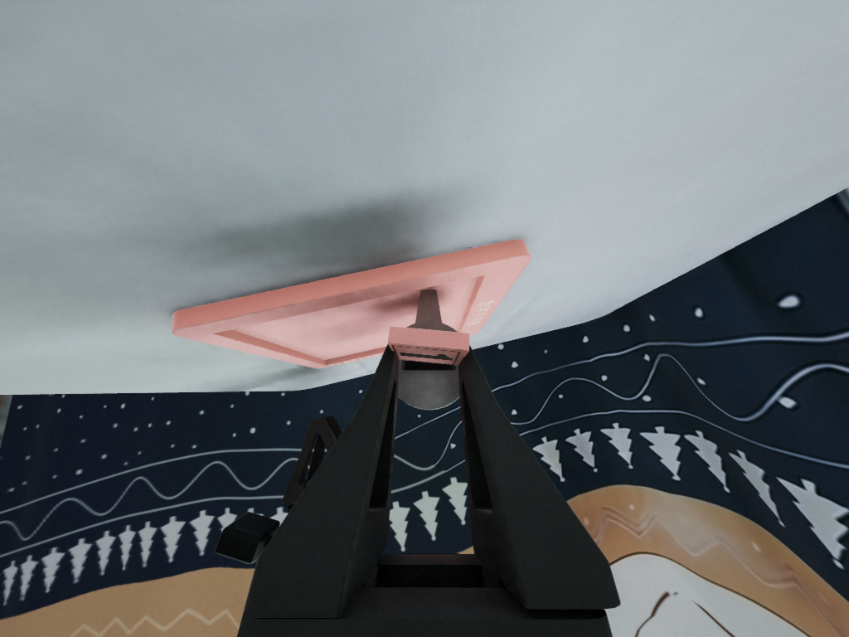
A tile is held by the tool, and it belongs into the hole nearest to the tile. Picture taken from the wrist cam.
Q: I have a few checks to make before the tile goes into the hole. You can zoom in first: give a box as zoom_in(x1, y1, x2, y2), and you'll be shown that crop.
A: zoom_in(370, 290, 490, 410)
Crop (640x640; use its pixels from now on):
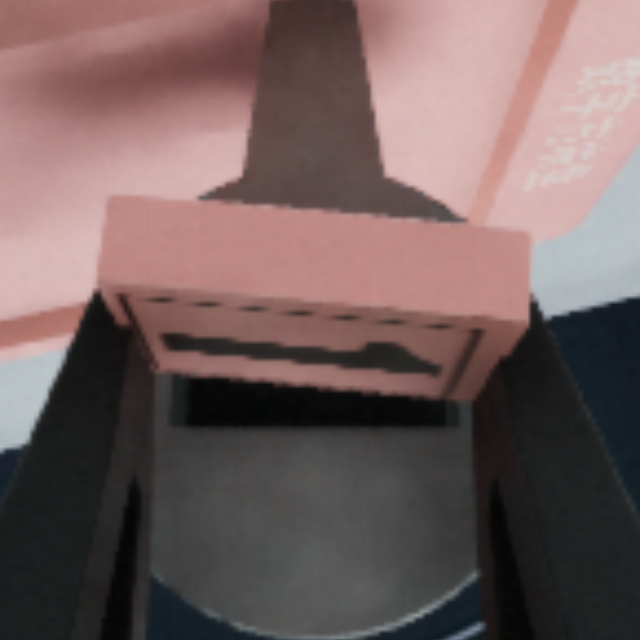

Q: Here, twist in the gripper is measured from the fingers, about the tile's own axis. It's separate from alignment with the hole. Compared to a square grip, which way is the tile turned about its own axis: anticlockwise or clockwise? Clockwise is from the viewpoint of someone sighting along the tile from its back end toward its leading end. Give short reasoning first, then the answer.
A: Across its leading end, its midline runs from (146, 334) to (481, 365)
Square in the fingers, that would run from (145, 350) to (481, 348)
So it's rolled about 6° clockwise
=> Clockwise

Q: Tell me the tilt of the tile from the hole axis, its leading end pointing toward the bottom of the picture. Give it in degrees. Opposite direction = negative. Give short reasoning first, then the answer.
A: Leading end at (313, 349)
30 mm back along its center line: (314, 255)
If it were straight, that would be at (307, 284)
The difference has a component of 28.6 px toward the top of the picture
At about 14.43 px/mm, that's 28.6 / 14.43 = 2.0 mm
Its back end leans asin(2.0 / 30) = 4° that way, so its leading end points toward the bottom of the picture
=> 4

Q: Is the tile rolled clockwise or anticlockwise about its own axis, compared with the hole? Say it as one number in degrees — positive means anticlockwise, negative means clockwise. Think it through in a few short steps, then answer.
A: Across its leading end, its midline runs from (146, 334) to (481, 365)
Matched to the hole, that would run from (145, 349) to (481, 349)
So it's rolled about 5° clockwise
=> -5

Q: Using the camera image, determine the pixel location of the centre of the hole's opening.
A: (314, 391)

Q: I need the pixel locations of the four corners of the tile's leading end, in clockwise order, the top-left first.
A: (151, 297), (483, 328), (479, 403), (141, 371)

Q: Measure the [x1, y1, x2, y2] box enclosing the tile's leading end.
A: [141, 297, 483, 403]

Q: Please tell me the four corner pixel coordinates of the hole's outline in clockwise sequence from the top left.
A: (171, 355), (457, 354), (460, 427), (169, 428)

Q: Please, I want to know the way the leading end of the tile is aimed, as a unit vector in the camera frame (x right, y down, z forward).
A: [0.01, 0.35, 0.94]

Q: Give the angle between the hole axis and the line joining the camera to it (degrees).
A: 7 deg

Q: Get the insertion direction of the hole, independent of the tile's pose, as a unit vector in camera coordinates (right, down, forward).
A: [0.03, 0.29, 0.96]

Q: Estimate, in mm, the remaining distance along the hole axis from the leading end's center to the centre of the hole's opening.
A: Unclear when looking along the axis: roughly 15 to 31 mm. A look from the side would help.

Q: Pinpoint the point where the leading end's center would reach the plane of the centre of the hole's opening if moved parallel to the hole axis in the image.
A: (316, 387)
